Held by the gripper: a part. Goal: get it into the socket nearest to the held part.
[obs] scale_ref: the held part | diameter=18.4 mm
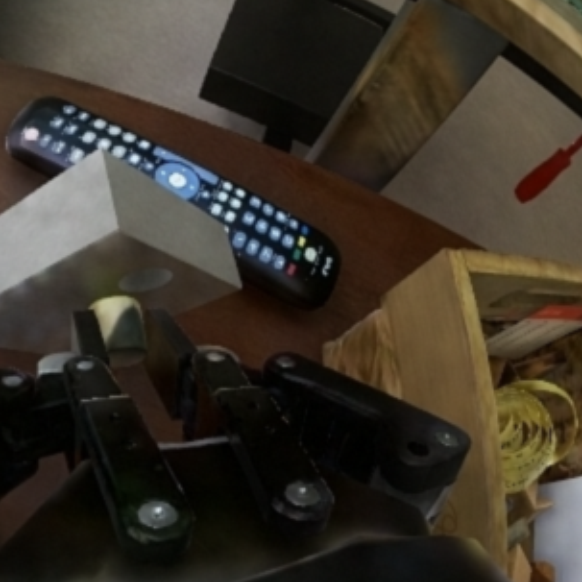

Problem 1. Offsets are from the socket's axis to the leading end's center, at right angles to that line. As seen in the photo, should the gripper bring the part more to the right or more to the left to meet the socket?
It should bring it more to the right.
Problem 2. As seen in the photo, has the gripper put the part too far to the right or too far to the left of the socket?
It has put it too far to the left.
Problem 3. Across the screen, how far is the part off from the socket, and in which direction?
13 mm to the left
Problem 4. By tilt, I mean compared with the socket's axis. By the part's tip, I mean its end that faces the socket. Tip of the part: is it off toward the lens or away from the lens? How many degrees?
Away from the lens, 6.5°
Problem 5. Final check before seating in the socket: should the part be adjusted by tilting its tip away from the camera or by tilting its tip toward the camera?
It should be adjusted by tilting its tip 6.5° toward the camera.
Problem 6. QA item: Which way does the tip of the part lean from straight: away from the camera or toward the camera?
The tip leans 6.5° away from the camera.
